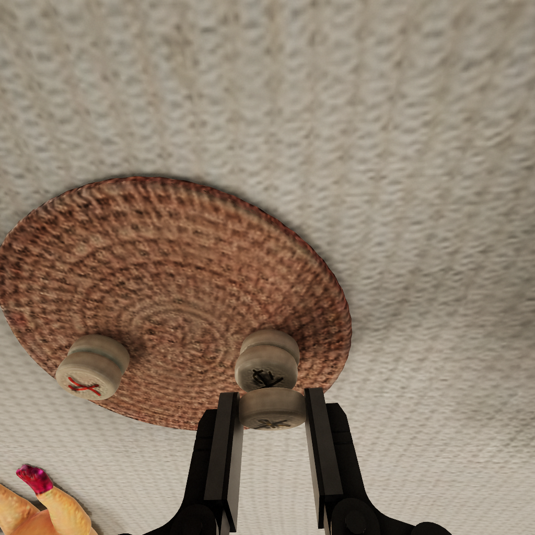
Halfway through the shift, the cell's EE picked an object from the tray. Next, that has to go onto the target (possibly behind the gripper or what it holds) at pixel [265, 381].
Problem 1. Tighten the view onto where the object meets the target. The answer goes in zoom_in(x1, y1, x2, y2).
zoom_in(190, 300, 350, 460)
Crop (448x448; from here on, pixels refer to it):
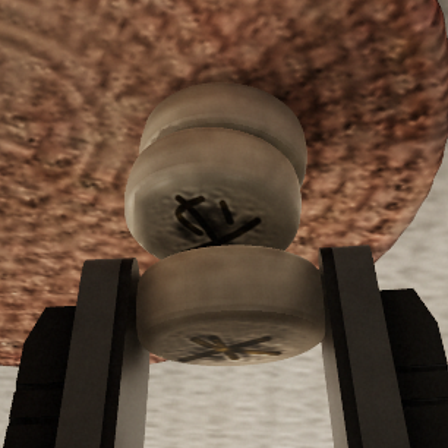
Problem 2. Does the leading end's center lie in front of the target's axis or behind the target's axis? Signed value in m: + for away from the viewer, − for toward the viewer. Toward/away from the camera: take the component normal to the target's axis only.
0.0003
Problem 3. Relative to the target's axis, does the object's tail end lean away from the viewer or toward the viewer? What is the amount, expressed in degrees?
12.7° away
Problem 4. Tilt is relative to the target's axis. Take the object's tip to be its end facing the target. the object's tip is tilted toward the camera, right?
yes
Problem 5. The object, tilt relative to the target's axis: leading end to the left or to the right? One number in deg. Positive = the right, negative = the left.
-4.6
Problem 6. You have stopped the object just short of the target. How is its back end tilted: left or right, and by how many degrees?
Right, 4.6°
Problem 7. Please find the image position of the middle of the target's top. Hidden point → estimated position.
[211, 228]
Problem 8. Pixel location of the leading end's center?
[229, 275]
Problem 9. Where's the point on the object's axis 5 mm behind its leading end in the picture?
[231, 312]
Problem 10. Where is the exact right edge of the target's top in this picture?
[299, 233]
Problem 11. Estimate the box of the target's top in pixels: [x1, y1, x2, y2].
[125, 174, 297, 277]
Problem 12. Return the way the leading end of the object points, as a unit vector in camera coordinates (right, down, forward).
[-0.02, -0.76, 0.65]
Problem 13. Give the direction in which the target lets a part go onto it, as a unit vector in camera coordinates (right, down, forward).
[0.05, -0.59, 0.80]
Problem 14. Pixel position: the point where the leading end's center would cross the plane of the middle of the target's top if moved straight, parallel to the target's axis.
[231, 230]
